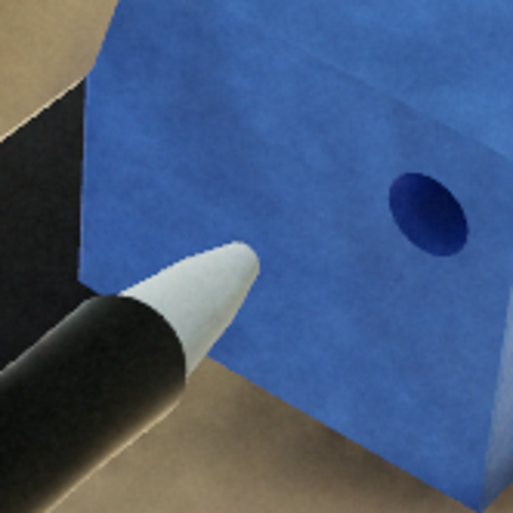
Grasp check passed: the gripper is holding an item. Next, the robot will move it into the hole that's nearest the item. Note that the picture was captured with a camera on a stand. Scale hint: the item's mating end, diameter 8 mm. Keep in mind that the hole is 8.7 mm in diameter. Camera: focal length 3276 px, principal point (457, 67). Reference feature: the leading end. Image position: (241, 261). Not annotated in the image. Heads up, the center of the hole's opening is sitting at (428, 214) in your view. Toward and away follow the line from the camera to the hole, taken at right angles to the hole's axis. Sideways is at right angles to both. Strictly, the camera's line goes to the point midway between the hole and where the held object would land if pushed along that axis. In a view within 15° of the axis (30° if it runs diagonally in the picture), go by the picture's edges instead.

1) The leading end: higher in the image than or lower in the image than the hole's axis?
Higher
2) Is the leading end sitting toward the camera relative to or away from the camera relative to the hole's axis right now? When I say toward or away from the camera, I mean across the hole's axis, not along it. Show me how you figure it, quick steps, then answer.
Leading end at (241, 261), hole at (428, 214)
Gap along the axis ≈ 18.4 mm
Pushed straight in, it lands at (367, 156)
Its miss has a component of 7.8 px away from the camera
Scale that way ≈ 7.24 px/mm
Offset = 7.8 / 7.24 = 1.1 mm
So: Away
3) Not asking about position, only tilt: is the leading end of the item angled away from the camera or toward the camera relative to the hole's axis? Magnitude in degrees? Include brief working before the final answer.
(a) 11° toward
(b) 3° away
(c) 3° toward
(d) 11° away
If it were straight, the item would be seen about 53° from end-on
It's seen about 42° from end-on
Its back end leans 53 - 42 = 11° toward the camera, so its leading end points away from the camera
So: d
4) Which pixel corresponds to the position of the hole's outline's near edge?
(452, 194)
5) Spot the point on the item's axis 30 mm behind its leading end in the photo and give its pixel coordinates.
(43, 426)
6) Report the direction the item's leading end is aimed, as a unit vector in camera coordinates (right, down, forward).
[0.47, -0.38, 0.80]
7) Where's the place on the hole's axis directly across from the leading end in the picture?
(304, 323)
